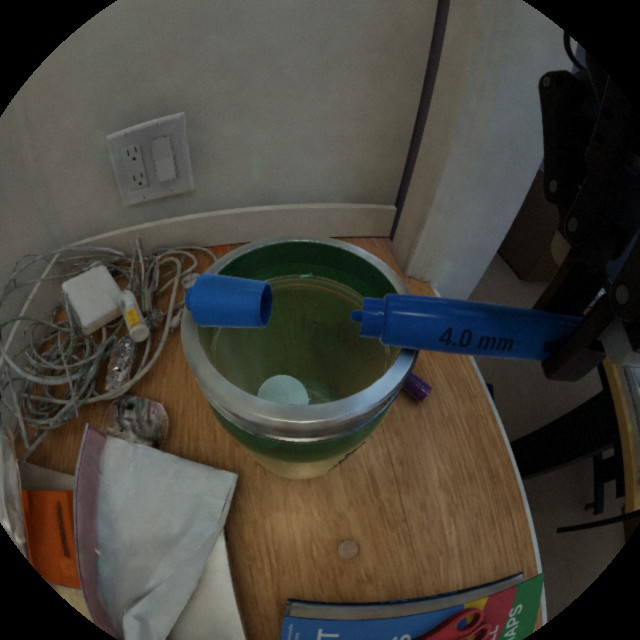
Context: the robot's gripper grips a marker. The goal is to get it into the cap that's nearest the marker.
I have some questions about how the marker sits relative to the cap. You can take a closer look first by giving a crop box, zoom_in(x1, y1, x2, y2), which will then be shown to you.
zoom_in(180, 150, 470, 440)
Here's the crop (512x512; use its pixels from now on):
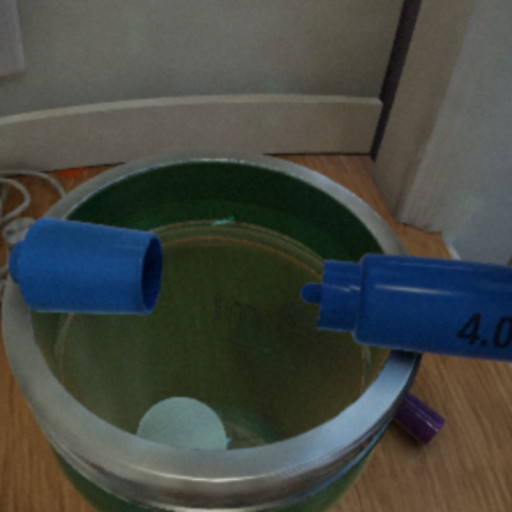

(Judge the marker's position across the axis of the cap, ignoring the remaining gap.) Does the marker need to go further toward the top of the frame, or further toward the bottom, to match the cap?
Further toward the top

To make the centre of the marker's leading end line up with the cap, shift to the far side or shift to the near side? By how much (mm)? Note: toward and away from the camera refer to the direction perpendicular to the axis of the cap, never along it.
3.4 mm to the near side

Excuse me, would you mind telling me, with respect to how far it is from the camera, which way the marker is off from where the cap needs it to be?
Too far from the camera
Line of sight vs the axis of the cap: 74°
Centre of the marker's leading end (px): (300, 292)
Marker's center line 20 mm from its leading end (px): (411, 303)
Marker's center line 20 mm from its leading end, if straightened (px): (408, 302)
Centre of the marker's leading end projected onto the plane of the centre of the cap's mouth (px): (157, 278)

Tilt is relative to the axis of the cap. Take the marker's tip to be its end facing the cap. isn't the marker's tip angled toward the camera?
no

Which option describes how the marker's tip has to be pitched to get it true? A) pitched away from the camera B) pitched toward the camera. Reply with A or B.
B
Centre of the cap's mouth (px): (152, 274)
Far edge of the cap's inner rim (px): (161, 274)
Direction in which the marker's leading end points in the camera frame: [-0.98, -0.10, 0.15]
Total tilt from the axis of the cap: 5°
